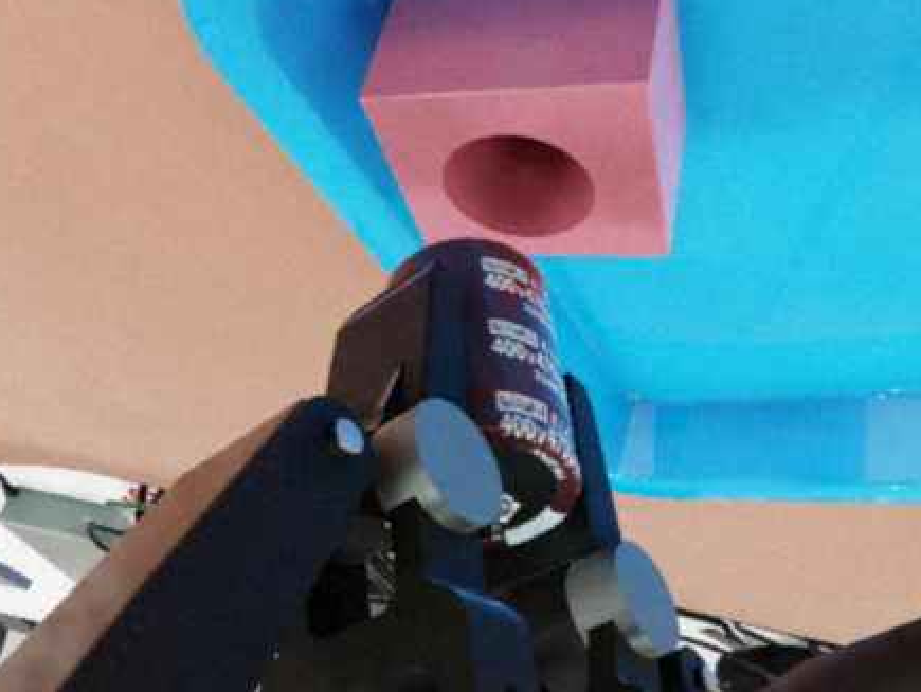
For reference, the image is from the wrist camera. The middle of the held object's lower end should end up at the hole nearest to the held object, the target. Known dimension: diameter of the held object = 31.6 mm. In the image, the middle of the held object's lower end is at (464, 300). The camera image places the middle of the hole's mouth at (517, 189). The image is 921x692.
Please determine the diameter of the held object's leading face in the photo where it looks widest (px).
165 px
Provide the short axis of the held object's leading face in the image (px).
123 px
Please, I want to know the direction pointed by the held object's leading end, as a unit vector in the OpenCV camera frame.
[-0.02, -0.70, 0.71]
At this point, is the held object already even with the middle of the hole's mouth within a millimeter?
No
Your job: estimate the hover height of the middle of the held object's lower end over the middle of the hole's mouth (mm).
31.6 mm
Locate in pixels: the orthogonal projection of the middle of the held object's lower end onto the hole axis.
(488, 314)
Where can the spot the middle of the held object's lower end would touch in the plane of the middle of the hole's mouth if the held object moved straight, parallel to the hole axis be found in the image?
(495, 174)
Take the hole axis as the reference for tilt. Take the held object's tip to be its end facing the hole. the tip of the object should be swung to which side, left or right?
right
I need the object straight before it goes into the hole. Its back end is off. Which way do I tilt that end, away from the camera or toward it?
Away from the camera.
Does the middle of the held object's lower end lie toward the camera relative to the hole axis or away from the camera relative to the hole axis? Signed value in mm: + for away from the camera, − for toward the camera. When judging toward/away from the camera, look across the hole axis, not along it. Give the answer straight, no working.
-3.2
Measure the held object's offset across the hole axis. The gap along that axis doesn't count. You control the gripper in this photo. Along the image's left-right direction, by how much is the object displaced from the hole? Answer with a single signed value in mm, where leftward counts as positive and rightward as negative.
+5.2 mm
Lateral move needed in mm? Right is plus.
5.2 mm
